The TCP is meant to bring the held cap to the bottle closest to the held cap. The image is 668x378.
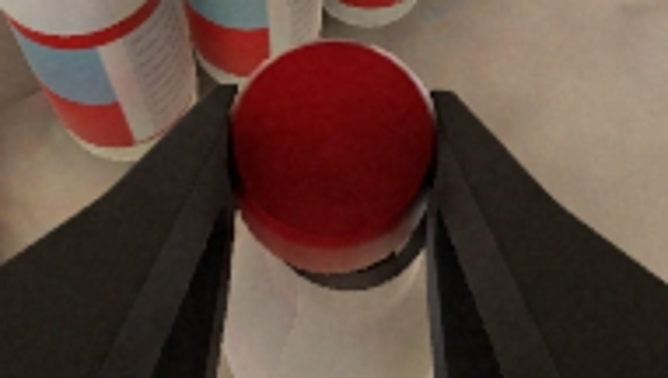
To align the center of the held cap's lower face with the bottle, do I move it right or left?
right
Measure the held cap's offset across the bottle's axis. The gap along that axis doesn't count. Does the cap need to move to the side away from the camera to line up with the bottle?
No
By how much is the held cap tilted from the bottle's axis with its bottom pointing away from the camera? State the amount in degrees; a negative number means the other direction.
+5
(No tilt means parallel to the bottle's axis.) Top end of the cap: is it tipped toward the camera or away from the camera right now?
toward
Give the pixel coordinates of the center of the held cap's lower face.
[332, 168]
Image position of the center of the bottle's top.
[349, 202]
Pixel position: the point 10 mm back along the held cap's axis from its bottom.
[332, 145]
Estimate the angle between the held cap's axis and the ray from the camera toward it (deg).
15°
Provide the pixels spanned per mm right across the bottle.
8.0
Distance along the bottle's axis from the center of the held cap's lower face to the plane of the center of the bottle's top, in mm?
2 mm
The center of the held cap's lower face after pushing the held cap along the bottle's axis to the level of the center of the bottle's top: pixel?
[331, 172]
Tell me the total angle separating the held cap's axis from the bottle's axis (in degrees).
5°
